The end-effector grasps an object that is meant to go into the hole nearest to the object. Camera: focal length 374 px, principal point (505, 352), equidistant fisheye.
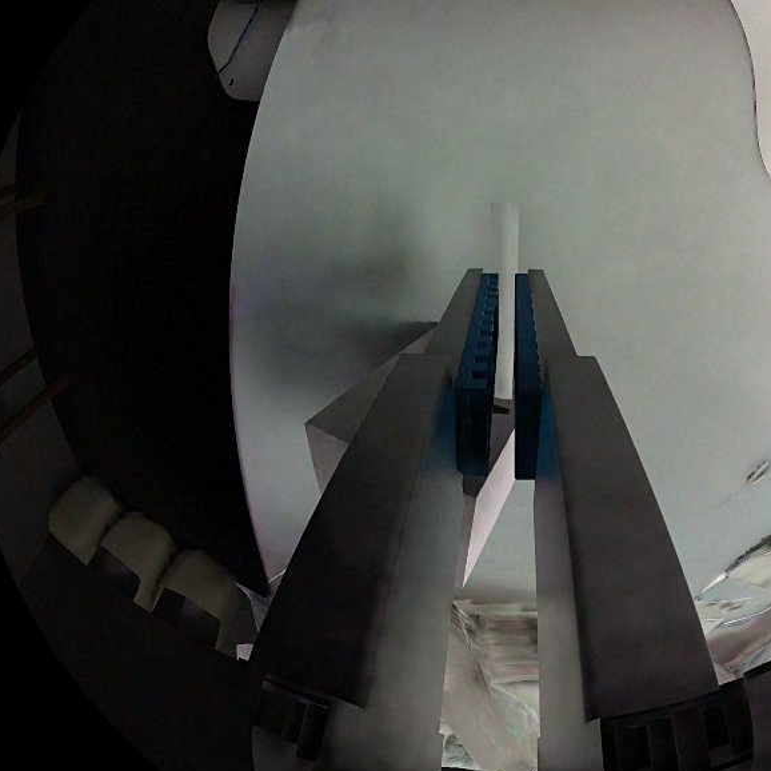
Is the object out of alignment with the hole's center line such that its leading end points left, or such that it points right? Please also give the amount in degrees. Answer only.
right, 9.0°

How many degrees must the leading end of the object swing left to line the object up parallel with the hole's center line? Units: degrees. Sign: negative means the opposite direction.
+9.0

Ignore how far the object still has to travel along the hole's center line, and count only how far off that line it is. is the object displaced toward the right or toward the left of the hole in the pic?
toward the right

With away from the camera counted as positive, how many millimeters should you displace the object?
-2 mm

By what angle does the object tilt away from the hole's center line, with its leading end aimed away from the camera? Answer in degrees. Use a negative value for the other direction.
-10.4

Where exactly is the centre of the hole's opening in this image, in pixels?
(493, 408)

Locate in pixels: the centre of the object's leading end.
(502, 398)

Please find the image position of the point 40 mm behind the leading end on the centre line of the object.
(503, 238)

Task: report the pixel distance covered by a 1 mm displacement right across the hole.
3.9

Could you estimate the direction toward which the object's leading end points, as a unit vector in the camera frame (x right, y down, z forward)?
[-0.01, 0.96, 0.28]

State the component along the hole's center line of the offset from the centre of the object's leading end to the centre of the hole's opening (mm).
3 mm

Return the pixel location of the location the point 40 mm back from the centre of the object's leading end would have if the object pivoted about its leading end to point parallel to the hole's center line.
(529, 243)

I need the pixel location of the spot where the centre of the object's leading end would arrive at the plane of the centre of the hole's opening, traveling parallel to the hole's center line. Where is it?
(501, 406)

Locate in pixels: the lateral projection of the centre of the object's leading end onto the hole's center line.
(494, 400)
